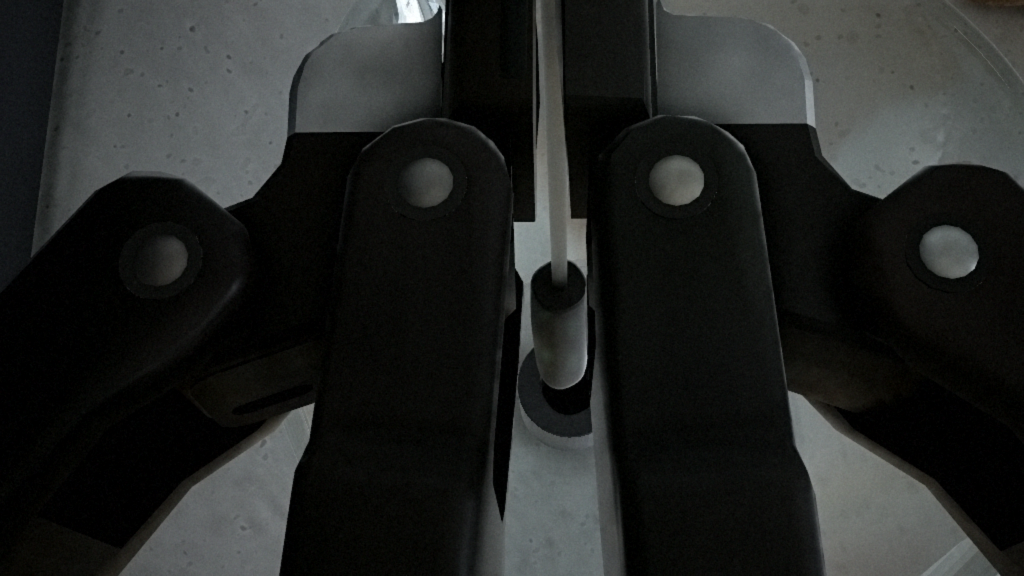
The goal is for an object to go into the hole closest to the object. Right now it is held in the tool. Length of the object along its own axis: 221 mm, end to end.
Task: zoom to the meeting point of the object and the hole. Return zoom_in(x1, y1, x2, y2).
zoom_in(470, 310, 630, 470)
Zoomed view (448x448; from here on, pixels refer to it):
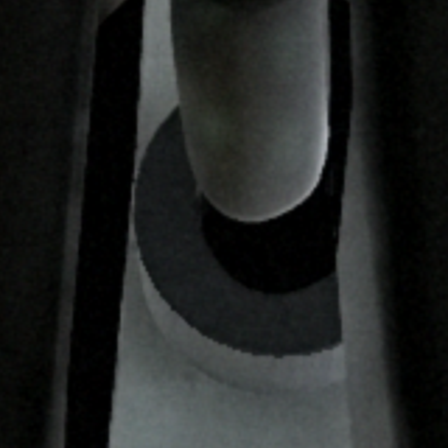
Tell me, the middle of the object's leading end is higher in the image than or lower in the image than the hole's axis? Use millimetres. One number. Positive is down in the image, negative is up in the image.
1
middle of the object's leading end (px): (255, 159)
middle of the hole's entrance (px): (281, 207)
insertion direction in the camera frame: [0.03, 0.26, 0.97]
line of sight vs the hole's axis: 10.3°
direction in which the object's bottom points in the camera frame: [0.04, 0.27, 0.96]
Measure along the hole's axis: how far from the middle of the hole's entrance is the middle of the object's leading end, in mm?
Can't tell exactly when looking along the axis: roughly 15 to 49 mm. A look from the side would help.
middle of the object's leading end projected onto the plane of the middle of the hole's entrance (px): (252, 213)
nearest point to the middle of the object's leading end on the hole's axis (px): (286, 153)
